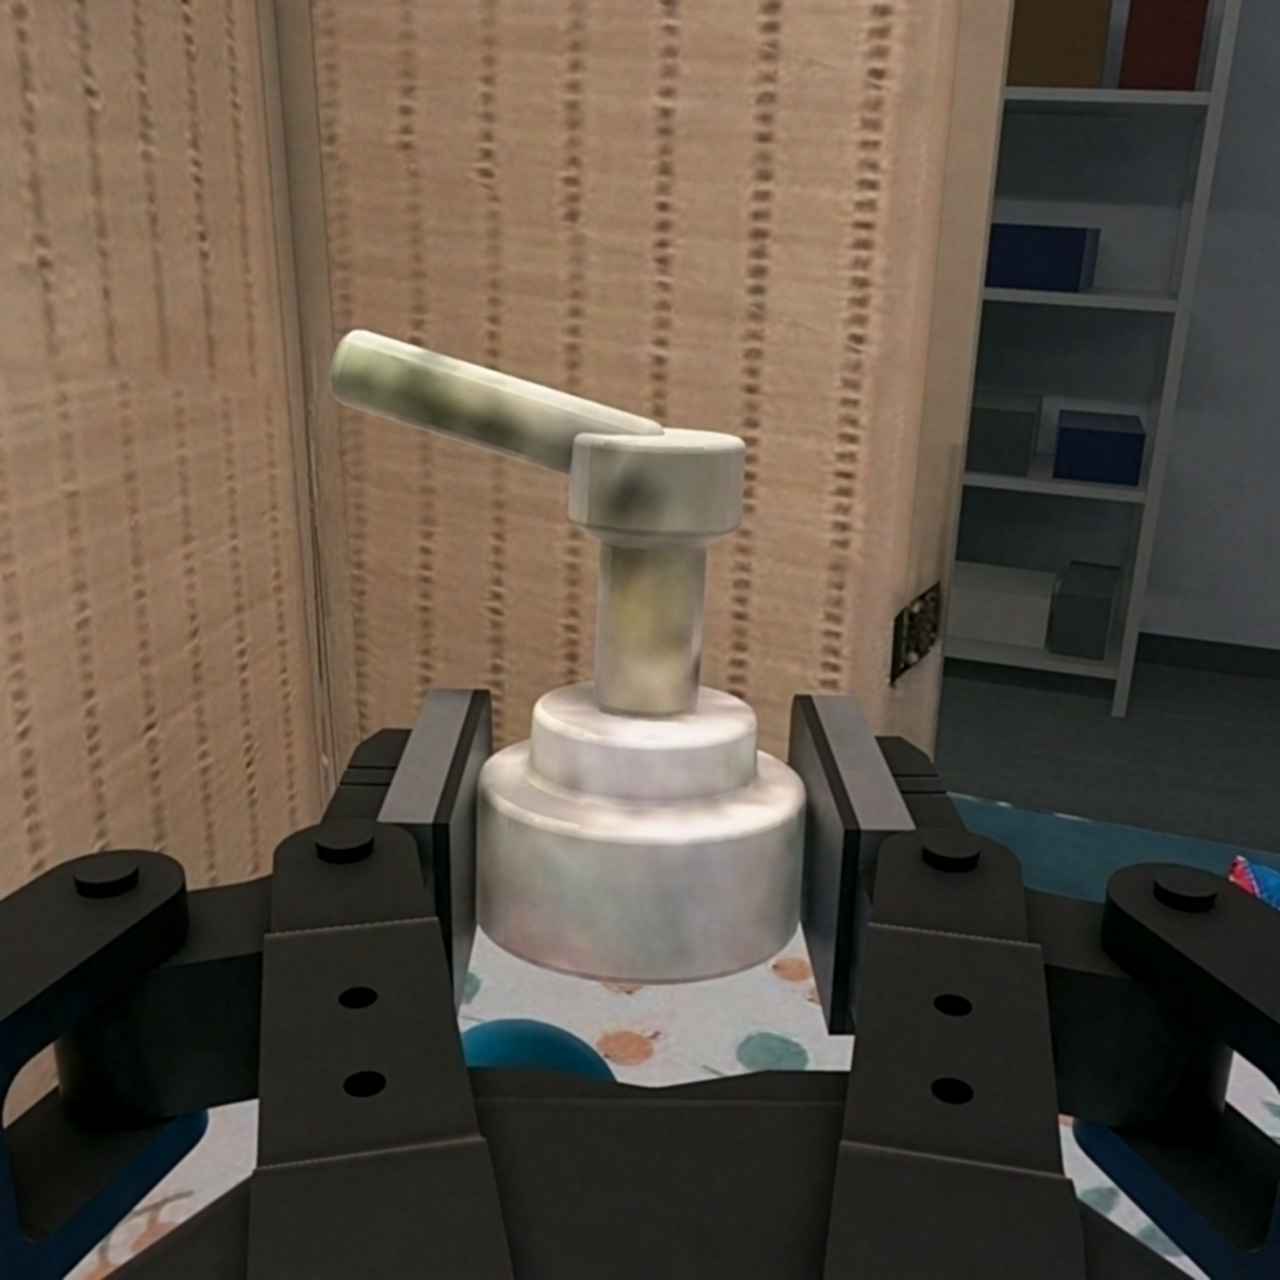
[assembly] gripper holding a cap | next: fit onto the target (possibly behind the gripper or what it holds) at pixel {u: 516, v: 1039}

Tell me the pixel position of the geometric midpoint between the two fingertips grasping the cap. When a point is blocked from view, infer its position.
[641, 789]
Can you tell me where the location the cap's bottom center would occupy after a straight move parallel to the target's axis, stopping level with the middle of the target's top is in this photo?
[626, 1088]
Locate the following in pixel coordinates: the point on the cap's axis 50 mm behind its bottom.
[658, 465]
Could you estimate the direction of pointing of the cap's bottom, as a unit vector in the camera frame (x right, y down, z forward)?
[-0.05, 0.97, 0.23]
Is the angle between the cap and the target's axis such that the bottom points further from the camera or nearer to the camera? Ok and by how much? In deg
Nearer, 4°
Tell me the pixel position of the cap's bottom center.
[635, 913]
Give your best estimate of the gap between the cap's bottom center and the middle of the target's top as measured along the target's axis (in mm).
22.7 mm
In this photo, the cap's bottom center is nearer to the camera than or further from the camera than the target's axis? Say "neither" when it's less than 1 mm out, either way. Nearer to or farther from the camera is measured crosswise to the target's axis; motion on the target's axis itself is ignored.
Nearer
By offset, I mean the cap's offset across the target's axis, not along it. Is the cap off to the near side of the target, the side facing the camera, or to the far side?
near
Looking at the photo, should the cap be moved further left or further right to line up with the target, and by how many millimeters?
Further left, 13.2 mm
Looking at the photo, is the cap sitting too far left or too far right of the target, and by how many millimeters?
Too far right, 13.2 mm
